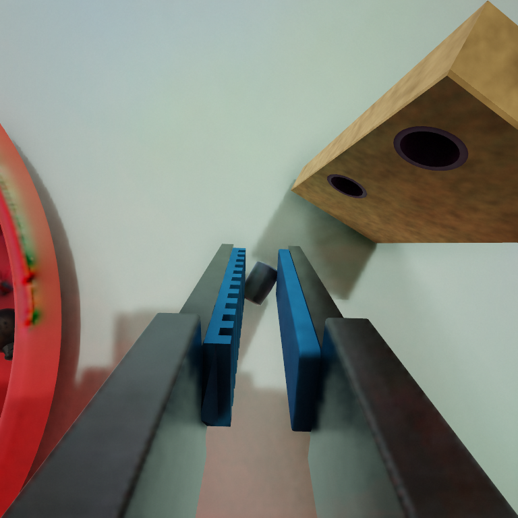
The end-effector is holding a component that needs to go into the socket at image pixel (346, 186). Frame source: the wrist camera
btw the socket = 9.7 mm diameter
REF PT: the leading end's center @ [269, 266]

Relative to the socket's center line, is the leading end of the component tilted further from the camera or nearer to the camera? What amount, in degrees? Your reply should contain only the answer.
7 degrees further
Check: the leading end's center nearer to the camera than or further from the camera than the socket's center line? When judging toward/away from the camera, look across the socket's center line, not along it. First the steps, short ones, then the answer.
Leading end at [269, 266], socket at [346, 186]
Gap along the axis ≈ 30.6 mm
Pushed straight in, it lands at [315, 183]
Its miss has a component of 11.1 px further from the camera
Scale that way ≈ 1.24 px/mm
Offset = 11.1 / 1.24 = 9.0 mm
So: further
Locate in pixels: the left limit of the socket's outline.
[331, 178]
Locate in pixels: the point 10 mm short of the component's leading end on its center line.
[253, 294]
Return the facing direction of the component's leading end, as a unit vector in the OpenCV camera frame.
[0.50, -0.85, 0.14]
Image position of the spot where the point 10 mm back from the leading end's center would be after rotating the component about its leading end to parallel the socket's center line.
[253, 294]
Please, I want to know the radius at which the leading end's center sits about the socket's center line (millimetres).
12.4
